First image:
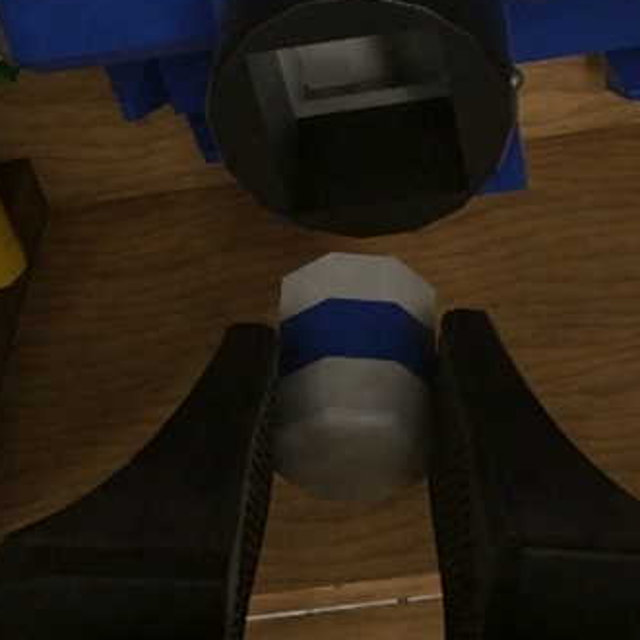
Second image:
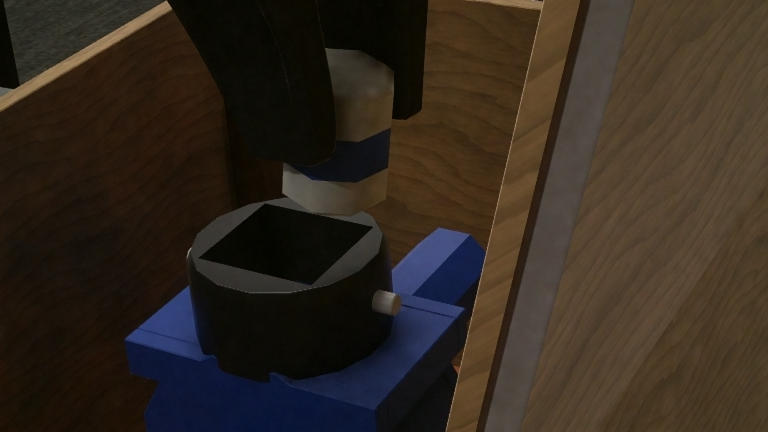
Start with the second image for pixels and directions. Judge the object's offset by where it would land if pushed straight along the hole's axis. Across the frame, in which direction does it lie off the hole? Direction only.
right
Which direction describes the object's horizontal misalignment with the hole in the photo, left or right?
Right
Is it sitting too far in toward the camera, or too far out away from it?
Too far in toward the camera
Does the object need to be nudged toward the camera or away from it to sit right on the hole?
Away from it
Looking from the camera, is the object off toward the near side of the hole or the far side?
Near side
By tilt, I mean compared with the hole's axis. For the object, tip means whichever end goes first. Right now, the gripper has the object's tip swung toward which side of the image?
Left
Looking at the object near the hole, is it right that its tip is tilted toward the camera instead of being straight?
No
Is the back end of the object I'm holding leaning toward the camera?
Yes.
